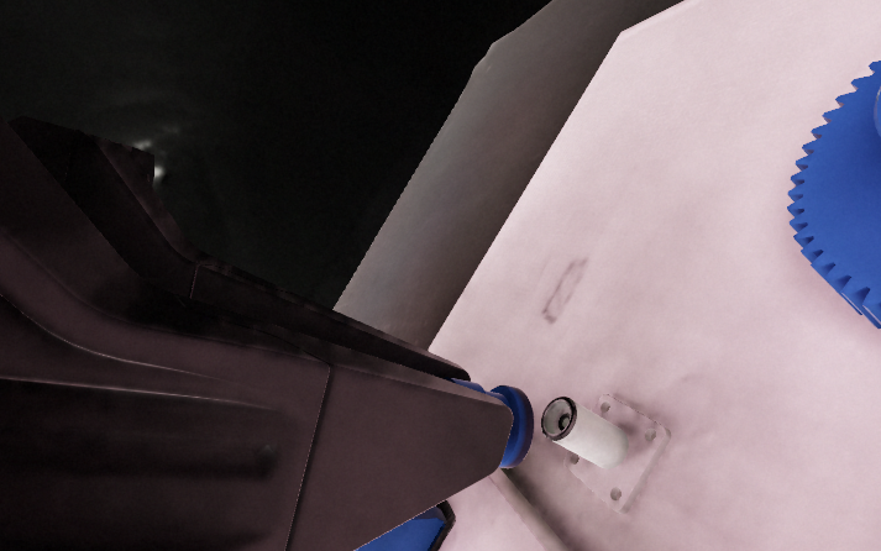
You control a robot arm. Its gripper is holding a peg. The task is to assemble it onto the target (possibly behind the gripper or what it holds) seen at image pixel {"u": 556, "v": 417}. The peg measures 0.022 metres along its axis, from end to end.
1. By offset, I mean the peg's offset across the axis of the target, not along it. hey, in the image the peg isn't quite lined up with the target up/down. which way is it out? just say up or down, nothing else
down
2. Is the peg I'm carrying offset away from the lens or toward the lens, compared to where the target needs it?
It's offset away from the lens.
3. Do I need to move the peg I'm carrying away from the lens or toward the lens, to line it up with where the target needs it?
I need to move it toward the lens.
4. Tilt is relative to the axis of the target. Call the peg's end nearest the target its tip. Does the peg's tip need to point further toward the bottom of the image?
Yes
